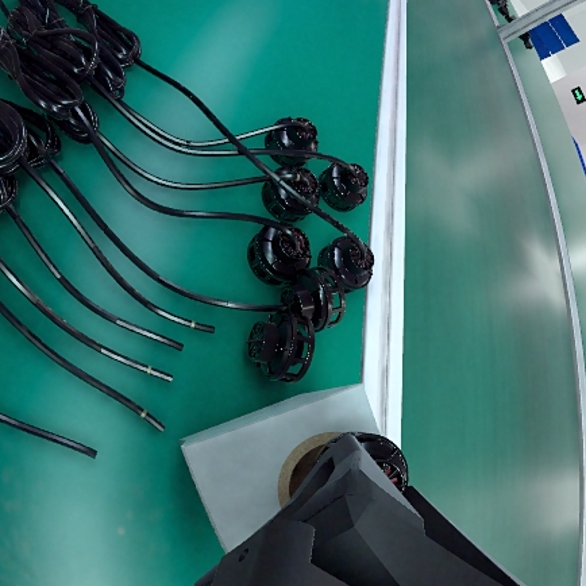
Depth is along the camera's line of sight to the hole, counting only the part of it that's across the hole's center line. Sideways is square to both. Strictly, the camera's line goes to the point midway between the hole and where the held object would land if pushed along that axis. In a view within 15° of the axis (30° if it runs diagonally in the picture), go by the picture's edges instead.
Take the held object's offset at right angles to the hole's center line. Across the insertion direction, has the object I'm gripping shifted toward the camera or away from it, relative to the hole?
It has shifted away from the camera.

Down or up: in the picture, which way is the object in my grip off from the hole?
up

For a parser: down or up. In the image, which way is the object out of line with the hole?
up

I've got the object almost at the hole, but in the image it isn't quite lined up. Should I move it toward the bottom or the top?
bottom
